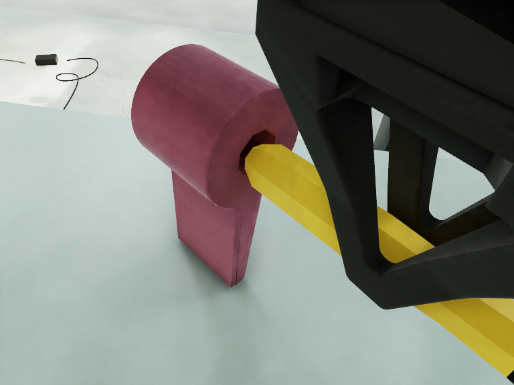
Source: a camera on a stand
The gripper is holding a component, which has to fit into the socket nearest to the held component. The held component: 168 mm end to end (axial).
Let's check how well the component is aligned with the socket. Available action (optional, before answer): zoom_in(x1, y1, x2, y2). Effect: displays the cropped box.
zoom_in(210, 90, 380, 260)
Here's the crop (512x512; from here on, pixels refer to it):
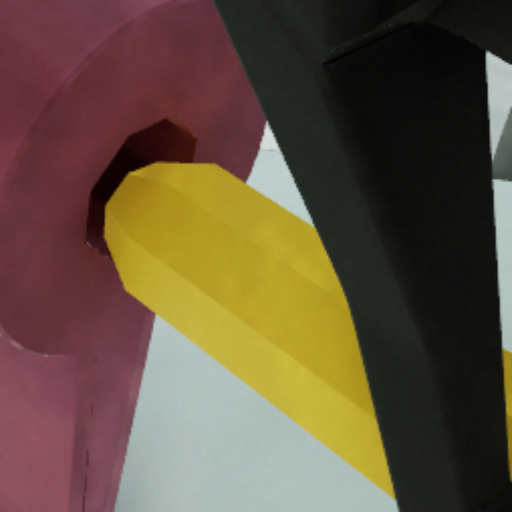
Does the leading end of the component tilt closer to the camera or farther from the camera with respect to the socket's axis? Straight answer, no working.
Farther
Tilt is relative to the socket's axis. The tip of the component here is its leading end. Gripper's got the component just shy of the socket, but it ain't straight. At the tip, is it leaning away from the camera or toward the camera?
Away
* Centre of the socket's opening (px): [142, 189]
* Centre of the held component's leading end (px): [139, 206]
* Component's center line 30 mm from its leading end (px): [318, 332]
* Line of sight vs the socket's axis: 59°
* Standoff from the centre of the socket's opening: 1 mm
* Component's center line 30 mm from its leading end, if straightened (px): [330, 336]
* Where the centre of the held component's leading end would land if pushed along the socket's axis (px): [133, 202]
